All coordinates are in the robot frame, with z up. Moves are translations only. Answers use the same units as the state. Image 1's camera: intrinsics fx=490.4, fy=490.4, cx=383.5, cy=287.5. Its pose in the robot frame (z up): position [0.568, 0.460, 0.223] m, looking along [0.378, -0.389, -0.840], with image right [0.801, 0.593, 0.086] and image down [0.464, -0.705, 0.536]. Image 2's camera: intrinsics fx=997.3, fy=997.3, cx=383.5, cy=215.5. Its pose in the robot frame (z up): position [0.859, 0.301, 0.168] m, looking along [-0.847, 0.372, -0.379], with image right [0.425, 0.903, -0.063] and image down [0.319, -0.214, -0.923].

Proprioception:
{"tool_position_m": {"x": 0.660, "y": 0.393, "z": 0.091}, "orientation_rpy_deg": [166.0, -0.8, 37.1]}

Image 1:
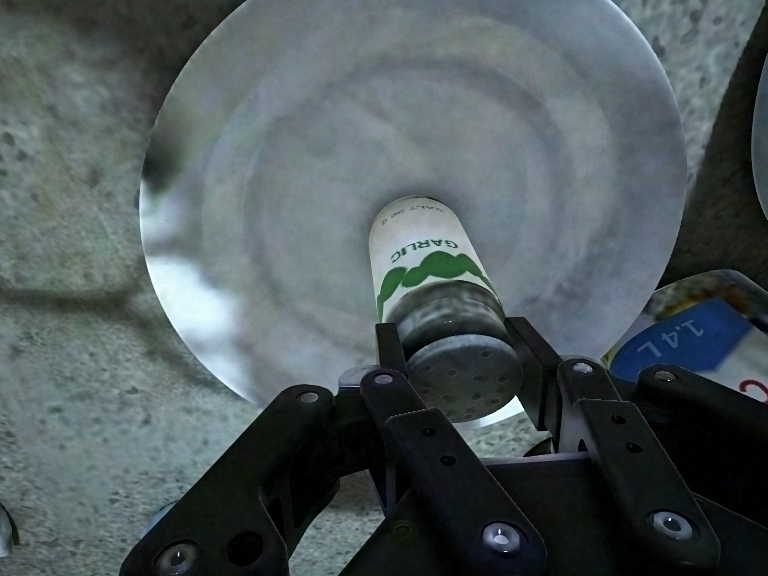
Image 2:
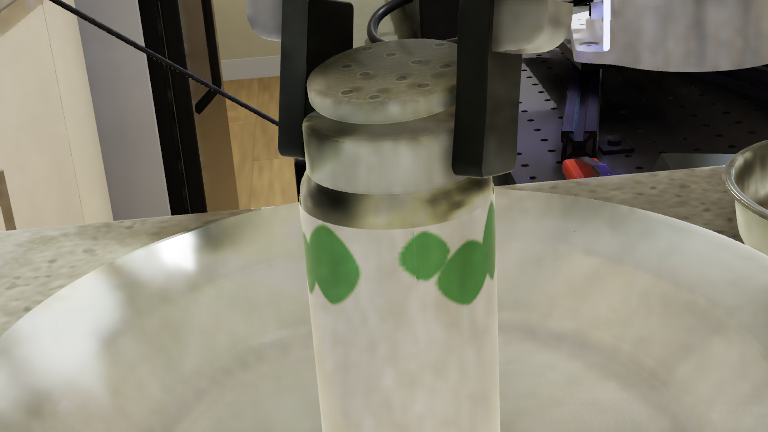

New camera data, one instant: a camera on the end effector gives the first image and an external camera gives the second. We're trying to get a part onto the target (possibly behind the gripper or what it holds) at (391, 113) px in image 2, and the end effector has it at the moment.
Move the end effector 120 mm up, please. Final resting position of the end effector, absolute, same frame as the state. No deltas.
{"x": 0.660, "y": 0.393, "z": 0.211}
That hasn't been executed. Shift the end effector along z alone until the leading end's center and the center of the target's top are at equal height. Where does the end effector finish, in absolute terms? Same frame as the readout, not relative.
{"x": 0.660, "y": 0.393, "z": 0.086}
